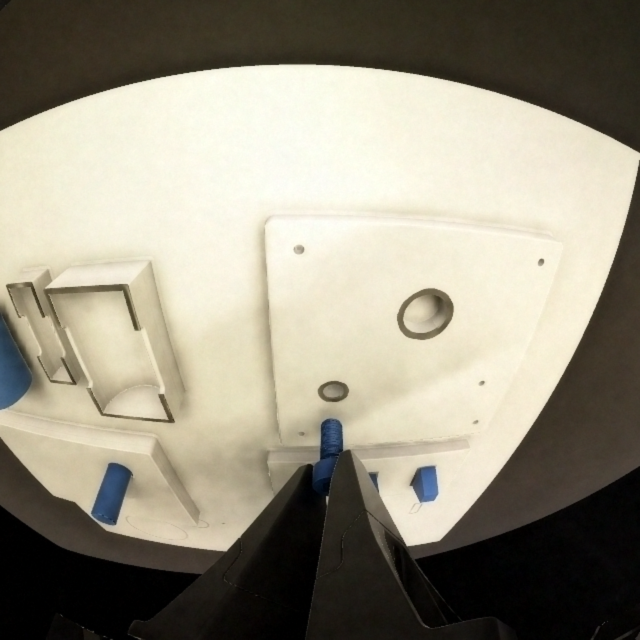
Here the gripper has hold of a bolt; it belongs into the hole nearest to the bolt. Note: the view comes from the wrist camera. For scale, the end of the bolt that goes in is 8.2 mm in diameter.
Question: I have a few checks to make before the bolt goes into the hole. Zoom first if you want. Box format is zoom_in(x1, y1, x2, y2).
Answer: zoom_in(250, 340, 390, 480)
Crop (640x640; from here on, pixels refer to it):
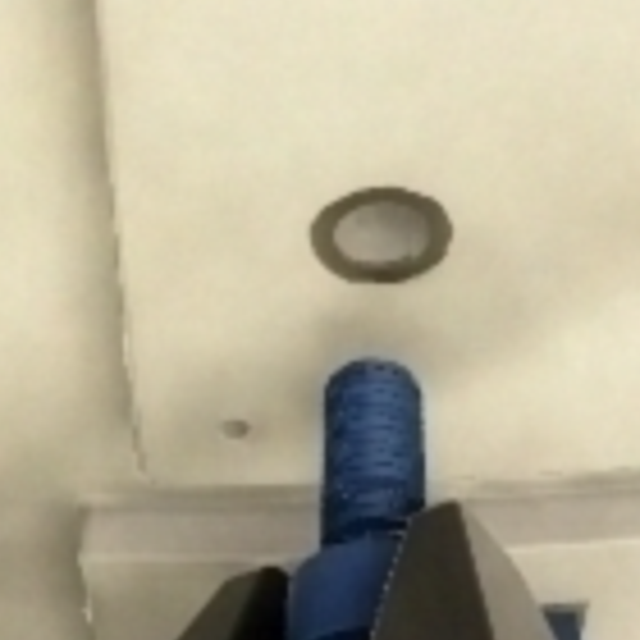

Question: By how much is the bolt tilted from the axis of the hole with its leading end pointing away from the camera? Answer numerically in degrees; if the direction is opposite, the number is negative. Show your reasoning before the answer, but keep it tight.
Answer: If it were straight, the bolt would be seen about 52° from end-on
It's seen about 47° from end-on
Its rear end leans 52 - 47 = 5° closer to the camera, so its leading end points farther from the camera
=> 5

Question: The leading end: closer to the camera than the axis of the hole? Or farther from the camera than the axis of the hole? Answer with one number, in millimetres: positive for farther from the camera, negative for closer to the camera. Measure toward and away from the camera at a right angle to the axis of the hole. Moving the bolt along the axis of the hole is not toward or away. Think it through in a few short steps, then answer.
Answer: Leading end at (373, 391), hole at (381, 237)
Gap along the axis ≈ 15.8 mm
Pushed straight in, it lands at (361, 257)
Its miss has a component of 18.2 px farther from the camera
Scale that way ≈ 7.52 px/mm
Offset = 18.2 / 7.52 = 2.4 mm
=> 2.4

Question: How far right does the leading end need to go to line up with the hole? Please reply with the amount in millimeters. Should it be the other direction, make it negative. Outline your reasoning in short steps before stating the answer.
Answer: Leading end at (373, 391), hole at (381, 237)
Gap along the axis ≈ 15.8 mm
Pushed straight in, it lands at (361, 257)
Its miss has a component of 22.3 px left
Scale that way ≈ 11.01 px/mm
Offset = 22.3 / 11.01 = 2.0 mm
=> 2.0

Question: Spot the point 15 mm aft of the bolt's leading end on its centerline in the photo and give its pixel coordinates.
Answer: (374, 531)

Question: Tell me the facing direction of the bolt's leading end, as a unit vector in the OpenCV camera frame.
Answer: [0.02, -0.49, 0.87]

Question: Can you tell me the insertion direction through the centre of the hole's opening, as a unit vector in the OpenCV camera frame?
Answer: [-0.04, -0.55, 0.83]

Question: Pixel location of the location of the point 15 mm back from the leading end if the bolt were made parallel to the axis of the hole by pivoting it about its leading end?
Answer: (386, 539)

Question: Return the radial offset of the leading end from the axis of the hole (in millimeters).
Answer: 3.2
